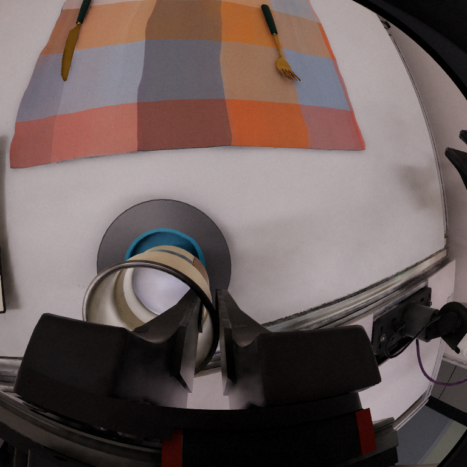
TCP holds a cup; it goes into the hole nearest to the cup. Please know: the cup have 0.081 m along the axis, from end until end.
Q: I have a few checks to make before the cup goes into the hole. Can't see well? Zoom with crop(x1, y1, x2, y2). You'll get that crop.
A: crop(60, 190, 230, 360)
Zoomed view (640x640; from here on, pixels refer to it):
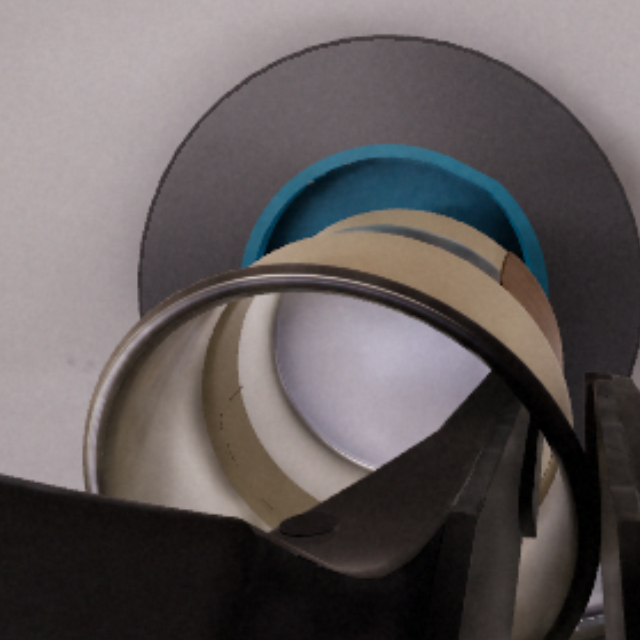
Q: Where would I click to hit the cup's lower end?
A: (409,351)
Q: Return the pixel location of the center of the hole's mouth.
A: (390,299)
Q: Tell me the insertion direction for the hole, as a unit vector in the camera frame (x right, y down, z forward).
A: [-0.28, -0.01, 0.96]
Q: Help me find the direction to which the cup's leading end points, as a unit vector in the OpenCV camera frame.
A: [-0.11, -0.12, 0.99]
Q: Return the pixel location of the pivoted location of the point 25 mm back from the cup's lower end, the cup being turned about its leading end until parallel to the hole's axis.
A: (410,378)
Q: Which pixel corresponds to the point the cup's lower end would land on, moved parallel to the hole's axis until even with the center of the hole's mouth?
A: (408,338)
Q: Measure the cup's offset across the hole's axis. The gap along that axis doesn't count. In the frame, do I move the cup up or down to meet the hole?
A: up
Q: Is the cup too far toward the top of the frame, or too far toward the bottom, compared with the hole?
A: Too far toward the bottom
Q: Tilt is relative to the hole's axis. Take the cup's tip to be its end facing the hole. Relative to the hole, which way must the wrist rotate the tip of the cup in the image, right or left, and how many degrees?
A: Left, 10 degrees
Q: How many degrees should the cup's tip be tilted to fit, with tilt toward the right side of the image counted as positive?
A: -10°
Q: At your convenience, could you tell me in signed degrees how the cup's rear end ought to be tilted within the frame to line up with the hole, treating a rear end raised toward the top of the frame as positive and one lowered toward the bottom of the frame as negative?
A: +7°
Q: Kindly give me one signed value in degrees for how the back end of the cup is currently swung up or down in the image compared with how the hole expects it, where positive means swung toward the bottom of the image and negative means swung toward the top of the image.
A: +7°
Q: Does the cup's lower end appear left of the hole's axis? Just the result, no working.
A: No
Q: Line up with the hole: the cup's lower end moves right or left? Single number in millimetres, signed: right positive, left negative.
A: -4.1
